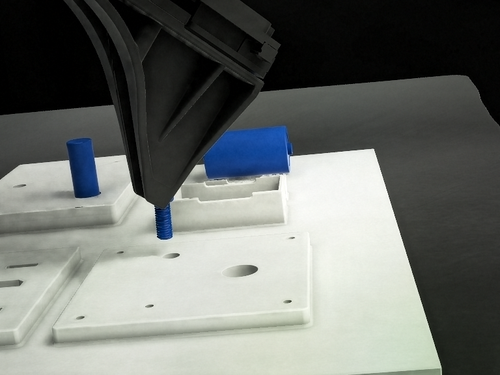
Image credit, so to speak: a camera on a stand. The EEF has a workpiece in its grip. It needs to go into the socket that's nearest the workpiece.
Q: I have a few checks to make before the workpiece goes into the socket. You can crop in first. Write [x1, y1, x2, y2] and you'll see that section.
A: [100, 170, 200, 270]
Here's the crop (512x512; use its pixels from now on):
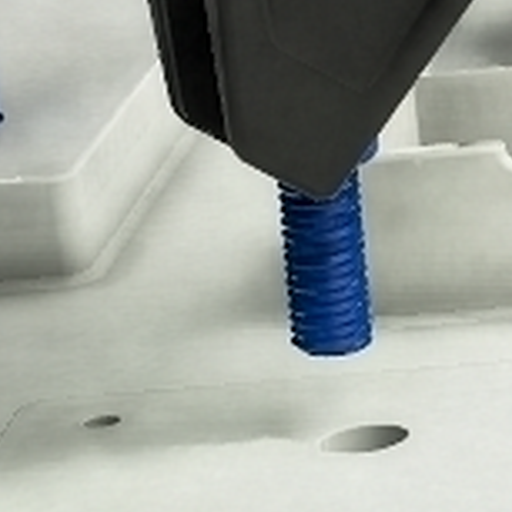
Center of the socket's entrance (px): (362, 438)
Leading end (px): (332, 342)
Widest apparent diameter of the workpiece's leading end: 81 px
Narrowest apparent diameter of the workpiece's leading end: 31 px
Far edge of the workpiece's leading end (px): (330, 327)
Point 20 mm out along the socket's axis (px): (337, 246)
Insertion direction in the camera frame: [0.11, 0.96, 0.24]
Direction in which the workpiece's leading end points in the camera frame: [0.05, 0.94, 0.34]
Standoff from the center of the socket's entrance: 8.8 mm
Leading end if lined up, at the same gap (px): (351, 354)
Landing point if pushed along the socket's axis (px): (343, 425)
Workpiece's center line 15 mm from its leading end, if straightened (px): (312, 199)
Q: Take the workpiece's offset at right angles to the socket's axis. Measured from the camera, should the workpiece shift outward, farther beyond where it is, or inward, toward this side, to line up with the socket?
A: Inward
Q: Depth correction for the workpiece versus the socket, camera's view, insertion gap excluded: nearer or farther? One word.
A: nearer
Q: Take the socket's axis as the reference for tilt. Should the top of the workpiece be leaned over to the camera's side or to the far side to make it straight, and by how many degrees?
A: To the far side, 7 degrees.
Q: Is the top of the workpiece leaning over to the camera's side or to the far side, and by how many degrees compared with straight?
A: To the camera's side, 7 degrees.
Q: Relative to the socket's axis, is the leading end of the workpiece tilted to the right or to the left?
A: Left
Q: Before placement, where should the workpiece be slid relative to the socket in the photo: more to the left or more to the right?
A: It should be slid more to the right.
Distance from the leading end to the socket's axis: 5.3 mm
